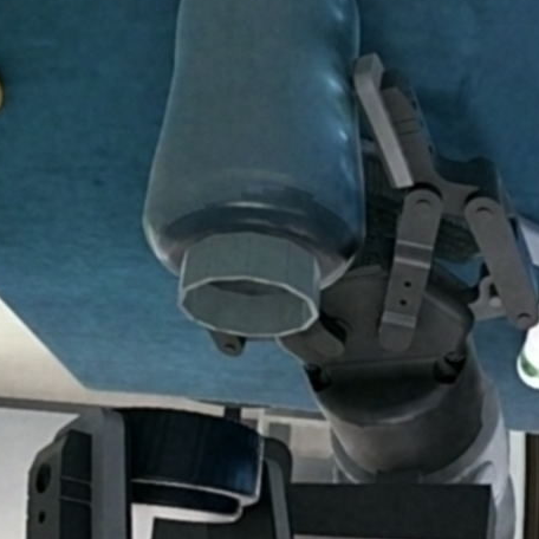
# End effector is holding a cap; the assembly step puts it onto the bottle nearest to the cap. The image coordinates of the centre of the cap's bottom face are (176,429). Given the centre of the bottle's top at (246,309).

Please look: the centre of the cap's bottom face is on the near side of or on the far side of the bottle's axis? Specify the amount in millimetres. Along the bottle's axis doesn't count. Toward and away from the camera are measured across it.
Far side, 1.8 mm
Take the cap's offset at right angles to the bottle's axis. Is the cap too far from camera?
Yes
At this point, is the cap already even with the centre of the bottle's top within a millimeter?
No
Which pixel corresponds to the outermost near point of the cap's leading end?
(174,405)
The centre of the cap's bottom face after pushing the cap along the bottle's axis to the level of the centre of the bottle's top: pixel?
(192,306)
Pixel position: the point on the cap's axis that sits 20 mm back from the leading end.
(165,512)
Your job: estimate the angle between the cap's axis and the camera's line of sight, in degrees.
77°
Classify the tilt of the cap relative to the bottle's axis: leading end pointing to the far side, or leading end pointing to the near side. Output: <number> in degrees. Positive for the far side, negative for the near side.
1
